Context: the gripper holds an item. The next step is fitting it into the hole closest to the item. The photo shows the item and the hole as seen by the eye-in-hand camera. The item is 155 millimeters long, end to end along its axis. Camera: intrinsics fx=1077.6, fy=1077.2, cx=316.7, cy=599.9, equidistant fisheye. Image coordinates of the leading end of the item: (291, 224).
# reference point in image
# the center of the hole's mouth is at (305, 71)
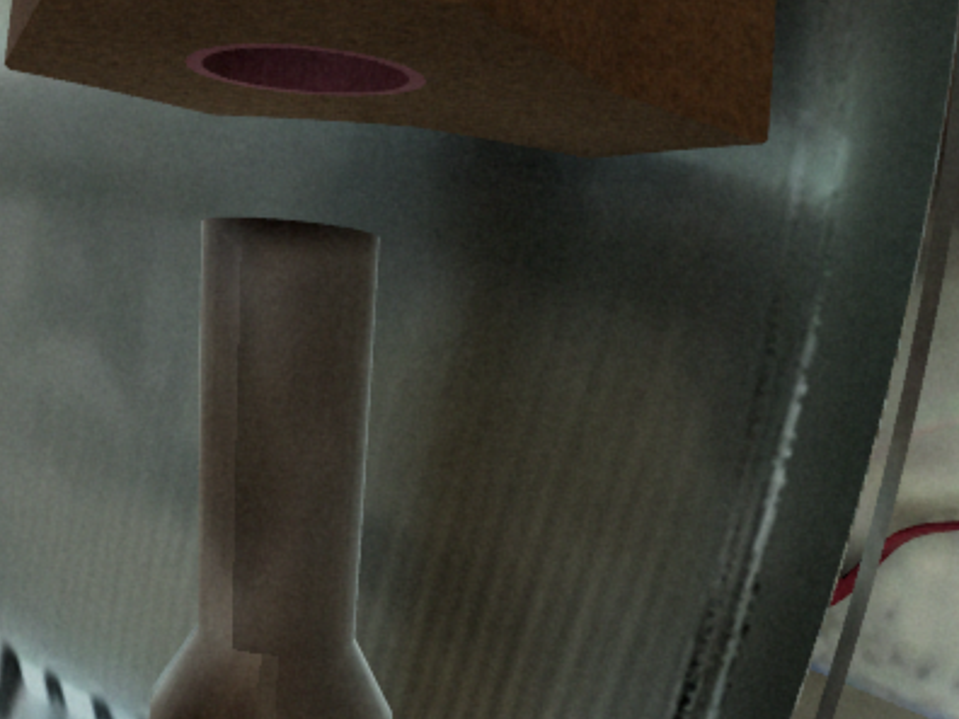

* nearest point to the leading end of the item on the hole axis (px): (291, 226)
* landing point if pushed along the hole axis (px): (305, 67)
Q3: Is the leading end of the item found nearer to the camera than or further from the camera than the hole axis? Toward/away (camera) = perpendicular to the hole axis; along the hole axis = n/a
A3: nearer
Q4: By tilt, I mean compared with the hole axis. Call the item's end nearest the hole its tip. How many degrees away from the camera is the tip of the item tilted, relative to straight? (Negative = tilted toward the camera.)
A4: 3°
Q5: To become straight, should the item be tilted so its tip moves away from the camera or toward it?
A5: It should be tilted so its tip moves toward the camera.
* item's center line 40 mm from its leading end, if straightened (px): (258, 633)
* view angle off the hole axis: 77 degrees
